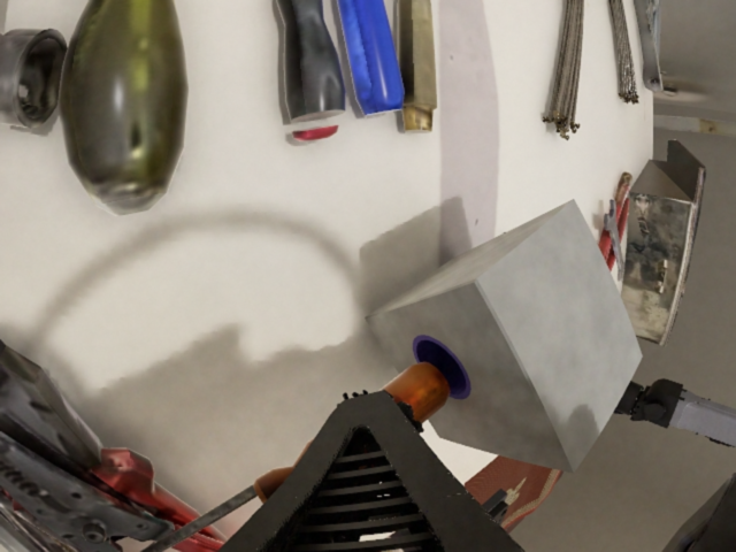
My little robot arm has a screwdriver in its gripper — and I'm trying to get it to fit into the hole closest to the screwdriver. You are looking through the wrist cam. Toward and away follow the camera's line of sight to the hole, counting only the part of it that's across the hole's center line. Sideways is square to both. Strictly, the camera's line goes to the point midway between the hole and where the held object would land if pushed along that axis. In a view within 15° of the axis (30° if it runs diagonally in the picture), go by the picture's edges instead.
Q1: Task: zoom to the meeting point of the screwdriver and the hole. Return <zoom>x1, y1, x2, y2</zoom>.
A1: <zoom>400, 310, 520, 430</zoom>
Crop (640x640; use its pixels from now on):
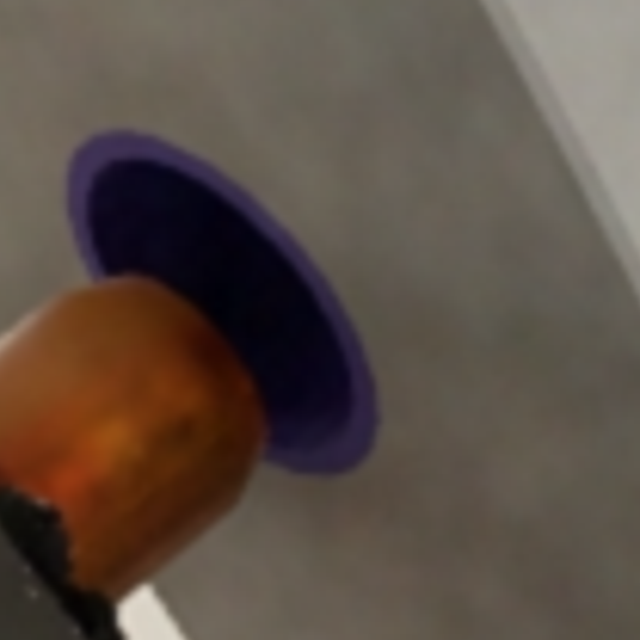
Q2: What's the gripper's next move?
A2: It's lined up and straight, so push it straight in.
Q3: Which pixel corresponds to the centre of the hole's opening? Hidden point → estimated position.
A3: (214, 309)
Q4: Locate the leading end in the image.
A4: (187, 366)
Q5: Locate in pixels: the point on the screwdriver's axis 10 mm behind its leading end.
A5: (68, 463)
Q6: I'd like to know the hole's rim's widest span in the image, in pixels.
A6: 362 px
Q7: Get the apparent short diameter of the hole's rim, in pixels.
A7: 165 px
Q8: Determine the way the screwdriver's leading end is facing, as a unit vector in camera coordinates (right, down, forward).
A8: [0.78, -0.48, 0.40]
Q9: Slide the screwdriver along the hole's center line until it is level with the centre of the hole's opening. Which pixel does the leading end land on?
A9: (221, 337)
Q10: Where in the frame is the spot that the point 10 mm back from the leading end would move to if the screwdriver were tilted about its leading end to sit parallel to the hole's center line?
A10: (70, 463)
